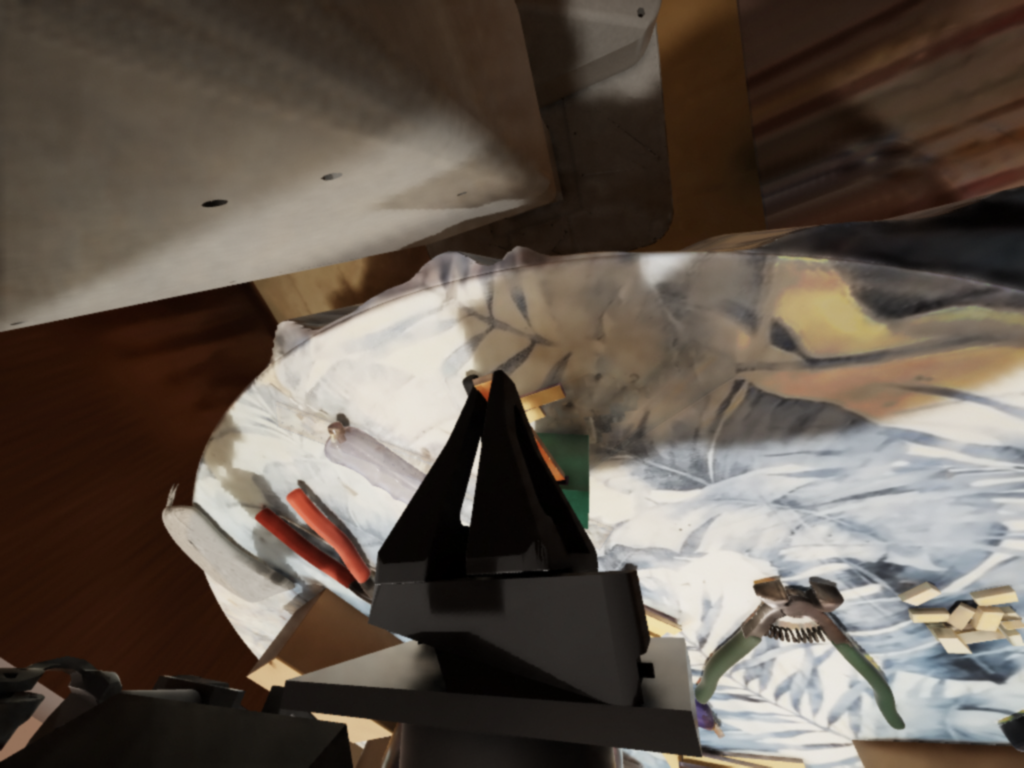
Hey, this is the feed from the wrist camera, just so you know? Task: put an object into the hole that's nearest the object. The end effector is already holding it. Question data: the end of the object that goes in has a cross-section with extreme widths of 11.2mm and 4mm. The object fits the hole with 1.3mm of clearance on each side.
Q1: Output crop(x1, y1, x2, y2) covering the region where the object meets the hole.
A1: crop(510, 430, 610, 530)
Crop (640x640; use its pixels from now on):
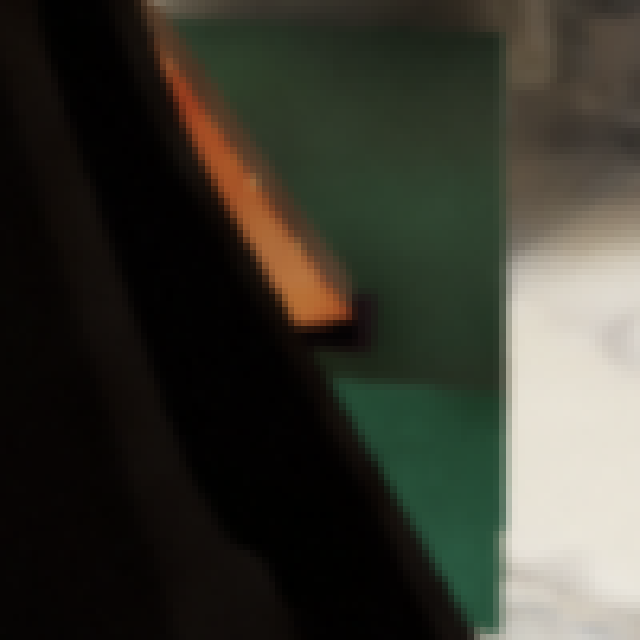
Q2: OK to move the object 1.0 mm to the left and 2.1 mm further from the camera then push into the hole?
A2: Not yet. Tilt the object's tail end 18 deg to the right and 23 deg further from the camera, pivoting on its leading end. Twist it 3 deg clockwise, as seen from its tail end. Then make that move, and push it straight in.
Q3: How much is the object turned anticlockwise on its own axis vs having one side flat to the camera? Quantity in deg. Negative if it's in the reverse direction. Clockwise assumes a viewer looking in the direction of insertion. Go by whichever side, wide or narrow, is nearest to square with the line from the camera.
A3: -33
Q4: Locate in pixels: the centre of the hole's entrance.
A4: (283, 316)
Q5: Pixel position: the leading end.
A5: (293, 307)
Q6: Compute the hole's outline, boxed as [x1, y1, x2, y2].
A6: [214, 287, 358, 346]
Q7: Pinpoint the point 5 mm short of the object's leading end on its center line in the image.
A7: (276, 284)
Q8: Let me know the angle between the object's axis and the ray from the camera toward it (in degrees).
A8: 30 deg
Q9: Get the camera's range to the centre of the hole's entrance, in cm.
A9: 21.3 cm
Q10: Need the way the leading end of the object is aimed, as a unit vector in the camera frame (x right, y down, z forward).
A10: [0.41, 0.61, 0.68]
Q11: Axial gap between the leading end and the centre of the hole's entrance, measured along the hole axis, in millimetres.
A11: 3.1 mm
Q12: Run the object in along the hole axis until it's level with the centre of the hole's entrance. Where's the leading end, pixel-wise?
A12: (294, 332)
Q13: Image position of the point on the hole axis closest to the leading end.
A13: (283, 291)
